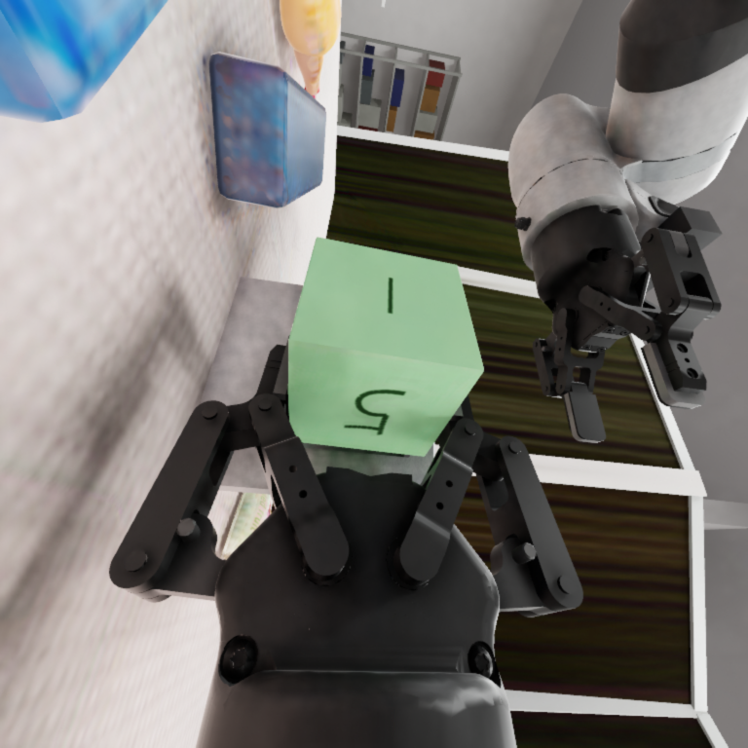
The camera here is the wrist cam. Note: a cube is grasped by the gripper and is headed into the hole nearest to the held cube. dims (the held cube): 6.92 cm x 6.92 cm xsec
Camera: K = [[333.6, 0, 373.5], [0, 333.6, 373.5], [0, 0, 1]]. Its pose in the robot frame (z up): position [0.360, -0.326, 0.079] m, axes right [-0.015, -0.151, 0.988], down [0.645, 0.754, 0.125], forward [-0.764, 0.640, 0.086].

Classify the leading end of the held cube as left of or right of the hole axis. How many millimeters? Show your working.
Leading end at x=361, y=394, hole at x=352, y=393
Gap along the axis ≈ 10.7 mm
Pushed straight in, it lands at x=359, y=401
Its miss has a component of 8.3 px right
Scale that way ≈ 1.68 px/mm
Offset = 8.3 / 1.68 = 4.9 mm
Answer: right, 4.9 mm

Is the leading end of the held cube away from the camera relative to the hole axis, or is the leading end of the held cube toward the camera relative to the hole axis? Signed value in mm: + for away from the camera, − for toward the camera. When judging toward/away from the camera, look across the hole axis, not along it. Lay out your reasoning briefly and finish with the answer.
Leading end at x=361, y=394, hole at x=352, y=393
Gap along the axis ≈ 10.7 mm
Pushed straight in, it lands at x=359, y=401
Its miss has a component of 6.2 px toward the camera
Scale that way ≈ 1.55 px/mm
Offset = 6.2 / 1.55 = 4.0 mm
Answer: -4.0

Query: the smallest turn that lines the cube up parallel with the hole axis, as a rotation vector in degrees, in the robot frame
[3, 1, 14]

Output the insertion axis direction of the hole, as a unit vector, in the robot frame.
[-0.39, 0.92, 0.00]

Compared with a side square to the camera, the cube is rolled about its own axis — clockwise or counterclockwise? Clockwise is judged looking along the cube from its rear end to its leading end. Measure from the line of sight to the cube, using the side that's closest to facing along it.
counterclockwise

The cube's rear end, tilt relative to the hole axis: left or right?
right

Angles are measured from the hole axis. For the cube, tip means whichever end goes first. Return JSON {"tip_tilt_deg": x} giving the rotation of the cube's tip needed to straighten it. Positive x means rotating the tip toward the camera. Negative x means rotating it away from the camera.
{"tip_tilt_deg": -14}

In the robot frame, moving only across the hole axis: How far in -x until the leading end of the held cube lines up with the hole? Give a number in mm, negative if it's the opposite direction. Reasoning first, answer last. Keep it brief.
Move right ≈ -4.9 mm, along [0.10, 0.04, 0.99]
Move away from the camera ≈ 4.0 mm, along [-0.92, -0.38, 0.11]
x: -4.9 × 0.1 + 4.0 × -0.92 = -4.2 mm
Answer: +4.2
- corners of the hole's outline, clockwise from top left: x=302, y=336, x=410, y=349, x=409, y=457, x=281, y=445
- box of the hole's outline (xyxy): [281, 336, 410, 457]
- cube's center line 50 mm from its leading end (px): x=379, y=328
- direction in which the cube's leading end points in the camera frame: [-0.20, 0.63, 0.75]
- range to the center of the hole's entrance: 20.0 cm
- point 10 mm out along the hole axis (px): x=353, y=386
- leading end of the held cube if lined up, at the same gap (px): x=354, y=385
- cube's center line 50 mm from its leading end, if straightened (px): x=372, y=348
